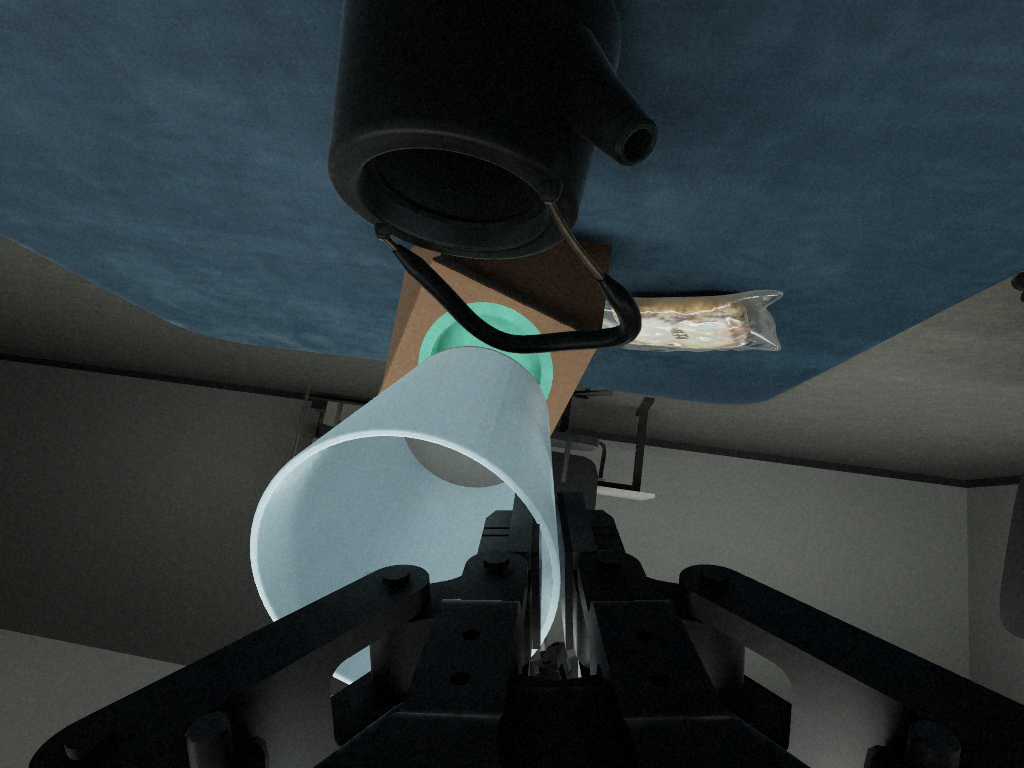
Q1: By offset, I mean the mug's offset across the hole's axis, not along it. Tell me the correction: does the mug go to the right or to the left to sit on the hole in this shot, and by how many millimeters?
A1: To the left, 14.6 millimeters
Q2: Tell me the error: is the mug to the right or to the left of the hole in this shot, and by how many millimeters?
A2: To the right, 14.6 millimeters
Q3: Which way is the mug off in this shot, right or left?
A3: It's off to the right.
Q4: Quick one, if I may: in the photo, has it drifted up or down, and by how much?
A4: Up, 5.6 mm
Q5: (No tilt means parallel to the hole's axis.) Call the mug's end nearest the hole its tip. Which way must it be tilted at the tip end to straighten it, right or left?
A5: right
